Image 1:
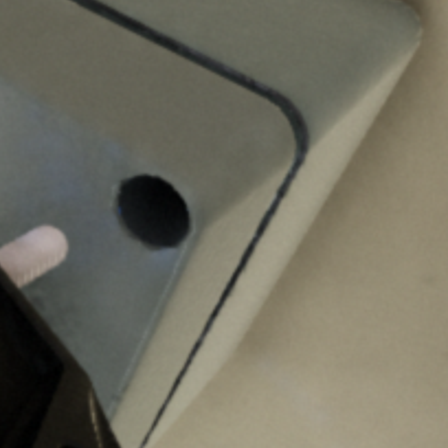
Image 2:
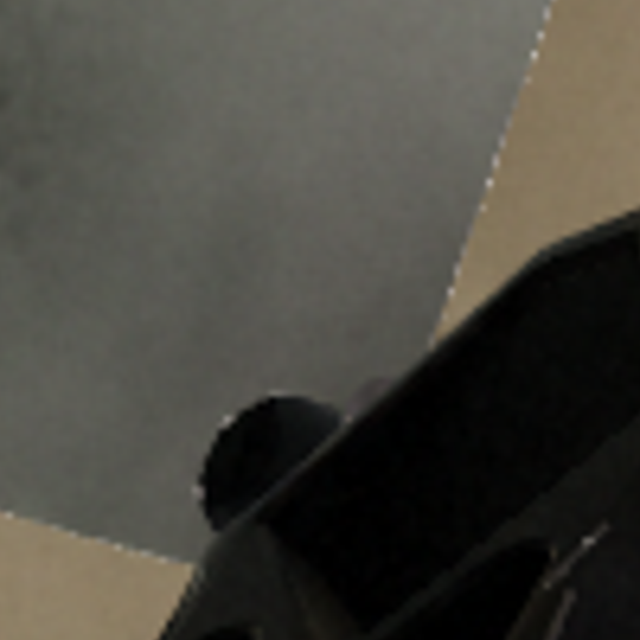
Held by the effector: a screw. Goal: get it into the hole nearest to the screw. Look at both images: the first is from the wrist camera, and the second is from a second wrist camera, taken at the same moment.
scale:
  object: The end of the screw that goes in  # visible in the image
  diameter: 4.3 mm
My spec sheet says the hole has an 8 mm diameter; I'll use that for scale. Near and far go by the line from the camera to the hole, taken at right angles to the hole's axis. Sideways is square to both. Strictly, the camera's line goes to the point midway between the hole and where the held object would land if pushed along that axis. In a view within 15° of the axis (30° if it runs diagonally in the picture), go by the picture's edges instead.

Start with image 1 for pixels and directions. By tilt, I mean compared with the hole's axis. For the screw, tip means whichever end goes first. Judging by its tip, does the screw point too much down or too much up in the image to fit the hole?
down

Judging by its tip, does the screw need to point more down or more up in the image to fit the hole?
up

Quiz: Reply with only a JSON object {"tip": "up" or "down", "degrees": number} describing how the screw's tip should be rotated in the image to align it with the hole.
{"tip": "up", "degrees": 4.7}

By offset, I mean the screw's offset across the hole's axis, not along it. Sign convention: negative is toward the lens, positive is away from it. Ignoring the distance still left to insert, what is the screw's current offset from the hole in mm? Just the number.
3.7

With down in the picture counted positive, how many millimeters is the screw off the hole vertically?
-3.6 mm

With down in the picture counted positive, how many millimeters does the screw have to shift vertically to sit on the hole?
3.6 mm

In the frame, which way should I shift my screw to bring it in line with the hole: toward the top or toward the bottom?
bottom
